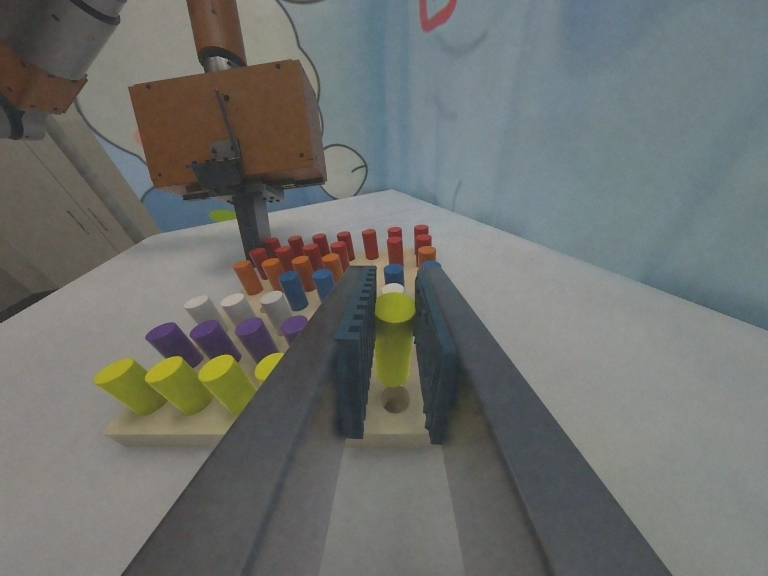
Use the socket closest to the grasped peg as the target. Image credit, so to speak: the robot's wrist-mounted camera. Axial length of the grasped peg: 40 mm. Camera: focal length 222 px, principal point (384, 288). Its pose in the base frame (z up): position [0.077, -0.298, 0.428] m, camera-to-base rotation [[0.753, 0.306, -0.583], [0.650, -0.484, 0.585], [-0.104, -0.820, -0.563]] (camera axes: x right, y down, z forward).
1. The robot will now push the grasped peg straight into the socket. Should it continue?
No. Swing the grasped peg's upper end 5° to the left and 6° away from the viewer, pivoting on its leading end. Then slide it straight in.

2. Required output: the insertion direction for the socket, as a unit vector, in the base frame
[0.00, 0.00, -1.00]

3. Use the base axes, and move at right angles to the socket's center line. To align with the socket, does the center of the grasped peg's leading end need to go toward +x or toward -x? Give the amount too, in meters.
-x, 0.0002 m

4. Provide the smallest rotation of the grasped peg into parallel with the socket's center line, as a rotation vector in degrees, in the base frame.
[0, -8, 0]

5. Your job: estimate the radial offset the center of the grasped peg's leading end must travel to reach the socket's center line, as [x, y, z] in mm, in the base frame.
[-0.2, -0.3, 0.0]
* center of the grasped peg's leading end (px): (392, 371)
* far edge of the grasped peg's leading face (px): (390, 357)
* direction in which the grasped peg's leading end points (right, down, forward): [0.01, 0.77, 0.64]
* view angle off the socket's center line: 29°
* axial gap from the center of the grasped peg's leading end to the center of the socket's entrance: 0.0214 m
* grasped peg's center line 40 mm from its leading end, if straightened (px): (382, 299)
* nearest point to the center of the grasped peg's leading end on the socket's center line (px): (391, 372)
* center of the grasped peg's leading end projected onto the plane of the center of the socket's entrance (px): (396, 398)
